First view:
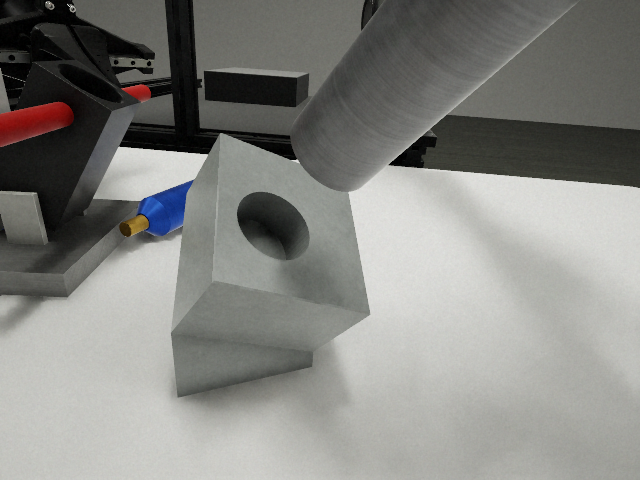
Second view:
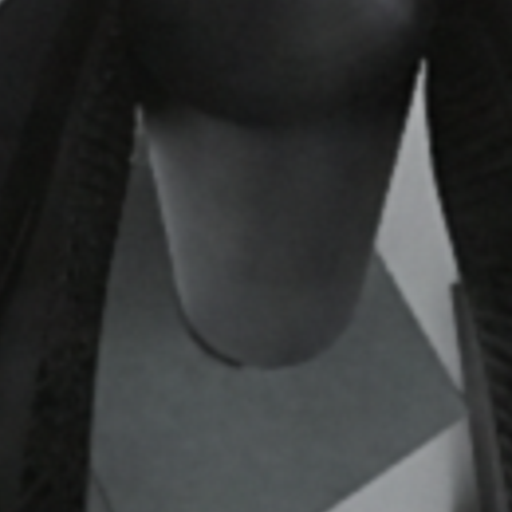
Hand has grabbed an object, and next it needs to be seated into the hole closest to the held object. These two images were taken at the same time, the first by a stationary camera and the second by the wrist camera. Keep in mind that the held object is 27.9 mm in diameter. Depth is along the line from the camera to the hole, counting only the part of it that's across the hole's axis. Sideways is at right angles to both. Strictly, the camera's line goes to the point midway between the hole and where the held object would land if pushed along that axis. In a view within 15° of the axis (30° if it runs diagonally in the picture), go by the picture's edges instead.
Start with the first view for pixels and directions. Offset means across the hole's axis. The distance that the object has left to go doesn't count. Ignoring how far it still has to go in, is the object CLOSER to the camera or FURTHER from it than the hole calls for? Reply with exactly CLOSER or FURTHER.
FURTHER

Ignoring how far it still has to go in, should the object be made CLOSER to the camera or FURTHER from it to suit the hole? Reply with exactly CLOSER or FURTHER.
CLOSER

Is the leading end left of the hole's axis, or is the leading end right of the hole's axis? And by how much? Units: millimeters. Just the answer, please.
Left, 1.6 mm

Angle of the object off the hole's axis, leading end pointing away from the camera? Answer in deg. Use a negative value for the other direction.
+9

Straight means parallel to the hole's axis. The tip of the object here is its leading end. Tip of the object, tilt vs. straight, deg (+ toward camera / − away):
-9°

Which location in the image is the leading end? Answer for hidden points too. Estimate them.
[329, 153]

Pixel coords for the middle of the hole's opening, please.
[275, 224]

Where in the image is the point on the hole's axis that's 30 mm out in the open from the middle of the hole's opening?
[321, 171]

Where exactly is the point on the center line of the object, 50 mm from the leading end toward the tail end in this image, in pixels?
[455, 19]

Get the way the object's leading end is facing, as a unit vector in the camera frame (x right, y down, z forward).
[-0.51, 0.41, 0.76]

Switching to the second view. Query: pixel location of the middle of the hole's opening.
[253, 278]

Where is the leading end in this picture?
[270, 270]

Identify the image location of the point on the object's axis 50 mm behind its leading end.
[273, 159]

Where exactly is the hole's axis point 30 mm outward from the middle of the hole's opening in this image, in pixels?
[259, 259]

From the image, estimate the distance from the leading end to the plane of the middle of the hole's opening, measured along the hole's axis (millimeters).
35.3 mm

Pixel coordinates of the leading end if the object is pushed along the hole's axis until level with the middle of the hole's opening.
[262, 291]

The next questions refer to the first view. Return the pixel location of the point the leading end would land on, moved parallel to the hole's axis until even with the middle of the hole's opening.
[274, 218]

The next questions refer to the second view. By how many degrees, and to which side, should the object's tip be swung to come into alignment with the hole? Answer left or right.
2 degrees, left

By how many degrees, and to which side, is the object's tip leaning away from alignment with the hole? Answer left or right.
2 degrees, right
